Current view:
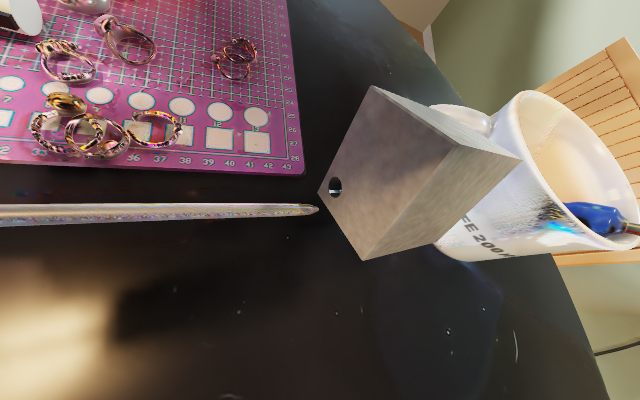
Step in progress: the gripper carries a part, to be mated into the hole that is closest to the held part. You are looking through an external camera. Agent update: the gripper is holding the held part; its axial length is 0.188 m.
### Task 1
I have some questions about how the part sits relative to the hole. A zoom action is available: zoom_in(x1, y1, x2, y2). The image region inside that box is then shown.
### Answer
zoom_in(200, 120, 370, 290)
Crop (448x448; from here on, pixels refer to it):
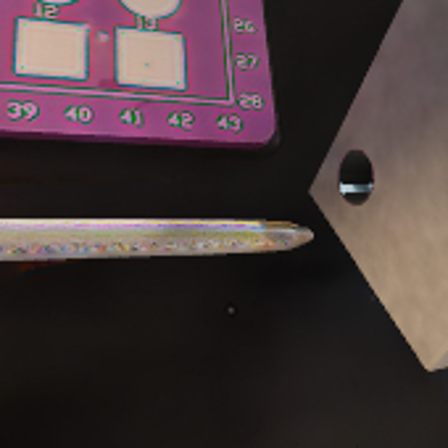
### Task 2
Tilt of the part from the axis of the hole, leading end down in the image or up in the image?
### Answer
Down
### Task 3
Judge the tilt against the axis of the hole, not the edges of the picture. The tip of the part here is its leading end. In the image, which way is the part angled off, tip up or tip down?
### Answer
Tip down
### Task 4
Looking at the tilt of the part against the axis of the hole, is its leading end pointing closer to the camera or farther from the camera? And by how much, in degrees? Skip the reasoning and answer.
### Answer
Closer, 9°
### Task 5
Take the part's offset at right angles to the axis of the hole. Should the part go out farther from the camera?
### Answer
No
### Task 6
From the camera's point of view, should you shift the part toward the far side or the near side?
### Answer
The near side
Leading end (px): (312, 235)
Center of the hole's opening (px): (355, 176)
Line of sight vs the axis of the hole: 51°
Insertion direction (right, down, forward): [0.81, -0.03, 0.58]
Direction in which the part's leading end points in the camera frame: [0.90, 0.02, 0.44]
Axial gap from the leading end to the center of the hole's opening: 6.7 mm
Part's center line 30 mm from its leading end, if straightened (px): (75, 250)
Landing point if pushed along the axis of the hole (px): (352, 233)
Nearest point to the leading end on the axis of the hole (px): (315, 175)
